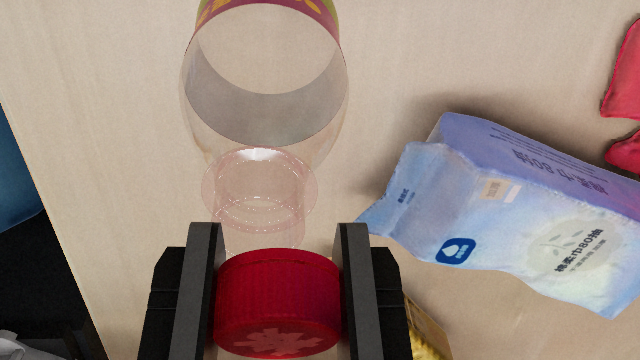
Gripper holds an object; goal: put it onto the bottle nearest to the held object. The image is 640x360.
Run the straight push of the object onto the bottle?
Not yet. Tilt the object's tail end 15° toward the viewer, pivoting on its leading end. Shift the object 5.5 mm to the left. Then slide it straight on.
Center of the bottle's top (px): [258, 231]
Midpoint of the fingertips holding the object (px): [279, 263]
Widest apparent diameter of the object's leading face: 122 px
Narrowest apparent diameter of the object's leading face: 51 px
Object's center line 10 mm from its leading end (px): [278, 315]
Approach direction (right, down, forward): [-0.06, -0.64, 0.76]
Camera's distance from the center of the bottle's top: 13.4 cm
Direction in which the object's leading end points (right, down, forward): [-0.03, -0.82, 0.57]
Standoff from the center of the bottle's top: 14.3 mm
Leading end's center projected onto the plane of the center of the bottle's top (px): [279, 232]
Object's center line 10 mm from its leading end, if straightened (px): [278, 310]
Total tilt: 15°
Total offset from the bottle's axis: 5.5 mm
